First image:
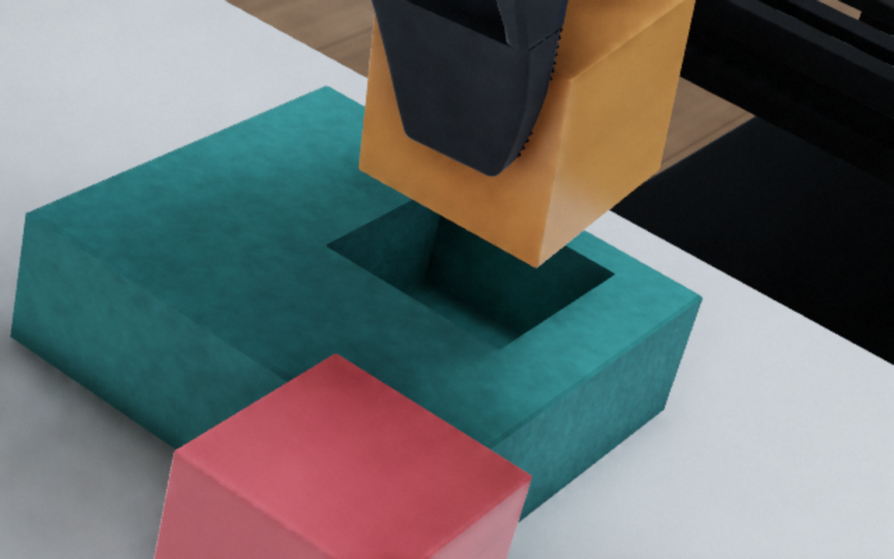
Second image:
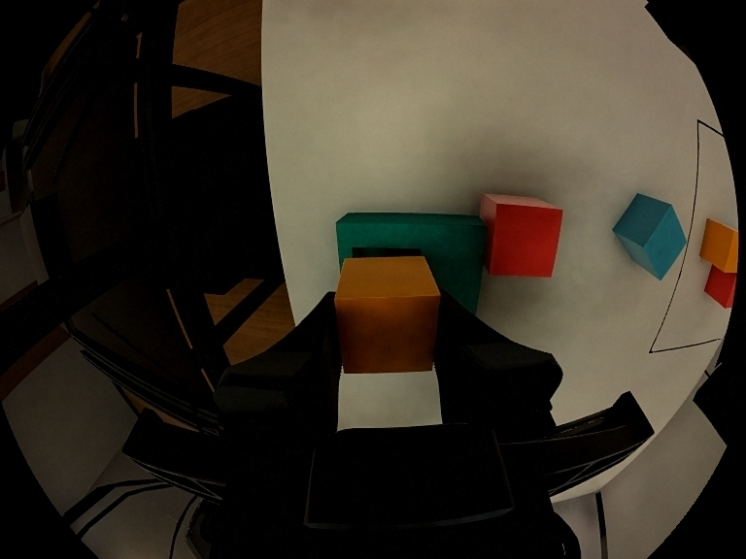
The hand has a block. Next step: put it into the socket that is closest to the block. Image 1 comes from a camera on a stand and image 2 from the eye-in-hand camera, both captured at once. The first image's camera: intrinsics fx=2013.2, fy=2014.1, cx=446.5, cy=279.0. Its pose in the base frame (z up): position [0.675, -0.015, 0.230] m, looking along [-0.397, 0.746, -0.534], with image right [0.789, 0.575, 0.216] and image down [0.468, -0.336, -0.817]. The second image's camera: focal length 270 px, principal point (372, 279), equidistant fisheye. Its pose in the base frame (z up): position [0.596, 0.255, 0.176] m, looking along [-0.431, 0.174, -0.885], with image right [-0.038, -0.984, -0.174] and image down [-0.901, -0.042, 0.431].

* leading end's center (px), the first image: (510, 170)
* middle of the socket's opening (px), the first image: (473, 260)
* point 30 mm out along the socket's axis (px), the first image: (509, 125)
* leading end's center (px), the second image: (385, 291)
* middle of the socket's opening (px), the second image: (386, 279)
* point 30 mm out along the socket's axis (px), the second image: (378, 304)
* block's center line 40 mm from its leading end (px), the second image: (388, 339)
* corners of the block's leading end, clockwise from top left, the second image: (344, 257), (424, 255), (421, 321), (350, 323)
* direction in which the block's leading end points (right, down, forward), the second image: [0.01, -0.45, 0.90]
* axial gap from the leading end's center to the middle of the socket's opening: 23 mm
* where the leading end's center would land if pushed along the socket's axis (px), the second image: (390, 273)
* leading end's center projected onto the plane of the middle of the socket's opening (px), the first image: (482, 274)
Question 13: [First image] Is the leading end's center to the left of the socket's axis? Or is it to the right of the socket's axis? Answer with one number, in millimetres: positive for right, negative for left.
2
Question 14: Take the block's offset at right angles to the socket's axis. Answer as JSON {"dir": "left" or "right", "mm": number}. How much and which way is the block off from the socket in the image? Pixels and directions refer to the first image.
{"dir": "right", "mm": 2}
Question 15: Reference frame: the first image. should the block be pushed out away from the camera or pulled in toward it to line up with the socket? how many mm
pushed out away from the camera, 4 mm
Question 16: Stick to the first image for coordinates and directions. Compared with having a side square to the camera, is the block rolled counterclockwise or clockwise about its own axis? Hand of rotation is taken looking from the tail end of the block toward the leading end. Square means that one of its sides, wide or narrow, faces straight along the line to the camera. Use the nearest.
clockwise
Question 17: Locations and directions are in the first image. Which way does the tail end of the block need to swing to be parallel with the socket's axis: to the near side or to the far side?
far side
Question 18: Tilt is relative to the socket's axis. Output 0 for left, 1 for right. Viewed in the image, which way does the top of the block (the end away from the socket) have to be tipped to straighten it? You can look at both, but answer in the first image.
1
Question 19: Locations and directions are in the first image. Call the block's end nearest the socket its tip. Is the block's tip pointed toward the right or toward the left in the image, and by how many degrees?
Toward the right, 5°
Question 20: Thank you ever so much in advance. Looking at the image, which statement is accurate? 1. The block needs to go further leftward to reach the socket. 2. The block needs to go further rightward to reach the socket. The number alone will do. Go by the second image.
1
